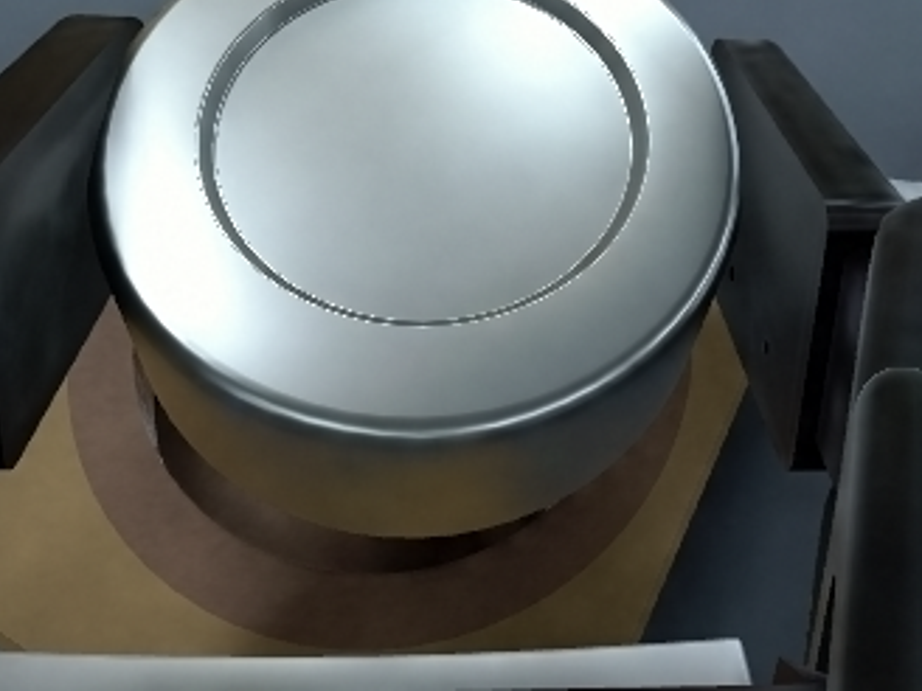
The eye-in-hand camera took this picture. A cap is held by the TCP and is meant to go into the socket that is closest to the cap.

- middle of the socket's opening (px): [392, 309]
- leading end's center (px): [426, 246]
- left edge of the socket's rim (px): [135, 323]
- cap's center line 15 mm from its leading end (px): [428, 162]
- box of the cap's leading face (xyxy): [132, 36, 700, 540]
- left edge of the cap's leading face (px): [134, 258]
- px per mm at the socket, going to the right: 8.6
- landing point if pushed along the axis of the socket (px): [425, 344]
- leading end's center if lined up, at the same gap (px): [389, 208]
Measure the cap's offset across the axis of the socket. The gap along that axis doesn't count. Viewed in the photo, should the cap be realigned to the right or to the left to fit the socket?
Left
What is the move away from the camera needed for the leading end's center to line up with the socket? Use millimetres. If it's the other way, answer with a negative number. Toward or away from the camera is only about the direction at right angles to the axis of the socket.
5
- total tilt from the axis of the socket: 1°
